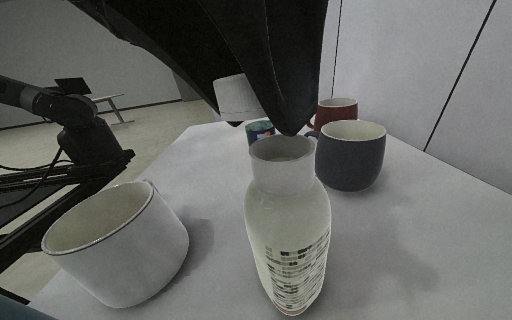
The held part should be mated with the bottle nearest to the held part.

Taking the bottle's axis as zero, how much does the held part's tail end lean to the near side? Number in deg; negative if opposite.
-4

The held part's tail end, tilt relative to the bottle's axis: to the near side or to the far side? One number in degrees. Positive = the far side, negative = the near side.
4

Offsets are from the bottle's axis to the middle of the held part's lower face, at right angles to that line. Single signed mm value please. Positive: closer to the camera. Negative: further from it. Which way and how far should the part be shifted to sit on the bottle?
11.2

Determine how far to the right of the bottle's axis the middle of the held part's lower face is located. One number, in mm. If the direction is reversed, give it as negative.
-9.6

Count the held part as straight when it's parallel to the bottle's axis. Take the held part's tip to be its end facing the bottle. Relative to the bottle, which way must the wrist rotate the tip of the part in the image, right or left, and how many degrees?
Left, 2 degrees

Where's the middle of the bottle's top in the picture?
(280, 146)

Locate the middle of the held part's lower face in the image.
(258, 110)

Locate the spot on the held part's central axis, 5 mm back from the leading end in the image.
(256, 100)

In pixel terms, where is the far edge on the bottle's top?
(277, 133)

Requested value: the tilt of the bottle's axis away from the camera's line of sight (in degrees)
63

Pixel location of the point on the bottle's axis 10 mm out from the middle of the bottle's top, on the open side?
(279, 127)

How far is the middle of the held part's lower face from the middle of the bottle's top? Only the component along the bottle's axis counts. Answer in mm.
16.5 mm

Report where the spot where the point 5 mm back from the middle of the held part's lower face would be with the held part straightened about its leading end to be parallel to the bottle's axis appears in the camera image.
(256, 100)

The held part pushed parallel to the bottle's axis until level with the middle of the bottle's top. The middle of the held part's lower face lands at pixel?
(262, 139)

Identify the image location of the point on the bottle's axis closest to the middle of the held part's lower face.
(278, 113)
